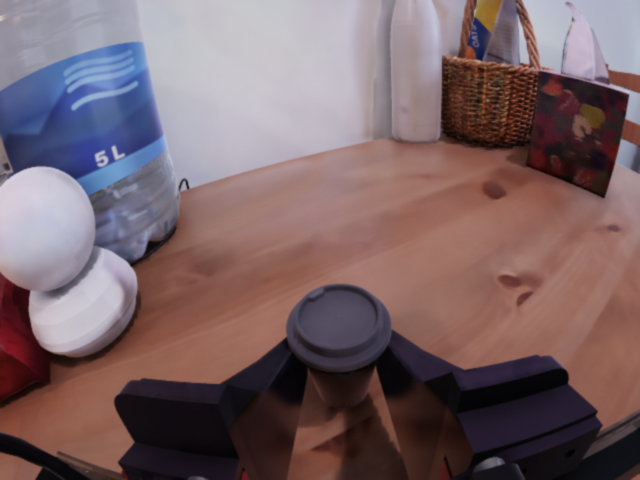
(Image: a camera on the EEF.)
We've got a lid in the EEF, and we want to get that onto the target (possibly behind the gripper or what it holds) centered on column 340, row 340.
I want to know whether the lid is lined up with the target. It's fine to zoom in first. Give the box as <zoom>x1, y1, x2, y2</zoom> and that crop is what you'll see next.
<zoom>230, 210, 400, 380</zoom>
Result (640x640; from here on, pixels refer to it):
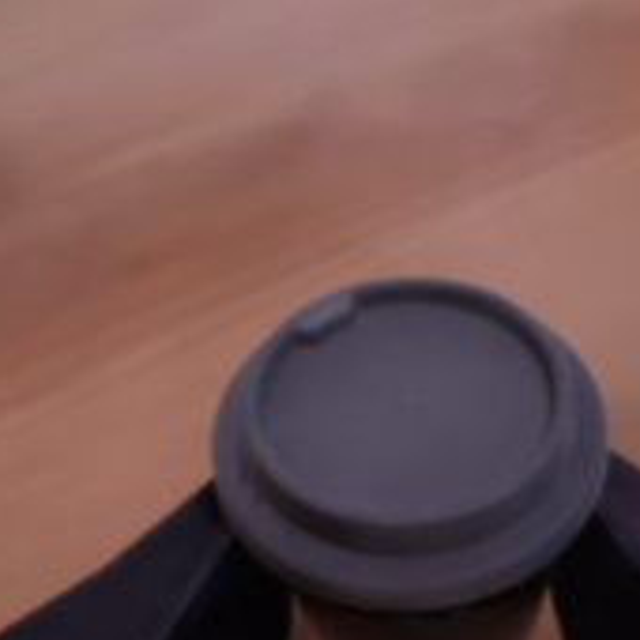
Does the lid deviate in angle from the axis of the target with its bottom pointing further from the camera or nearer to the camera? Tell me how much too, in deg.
1° further
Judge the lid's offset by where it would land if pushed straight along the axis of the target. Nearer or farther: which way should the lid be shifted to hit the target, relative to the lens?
Farther
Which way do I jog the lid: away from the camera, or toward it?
away
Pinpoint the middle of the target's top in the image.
(416, 492)
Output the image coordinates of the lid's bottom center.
(409, 444)
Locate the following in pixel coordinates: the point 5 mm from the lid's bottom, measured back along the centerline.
(407, 410)
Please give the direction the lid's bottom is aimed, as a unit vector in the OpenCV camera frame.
[0.08, 0.81, 0.58]
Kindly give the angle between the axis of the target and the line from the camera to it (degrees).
37
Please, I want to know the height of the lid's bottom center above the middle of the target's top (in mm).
12
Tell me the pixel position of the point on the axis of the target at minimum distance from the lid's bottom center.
(410, 419)
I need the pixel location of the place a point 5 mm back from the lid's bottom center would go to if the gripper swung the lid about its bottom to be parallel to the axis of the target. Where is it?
(407, 409)
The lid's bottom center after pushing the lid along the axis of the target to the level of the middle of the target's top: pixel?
(415, 516)
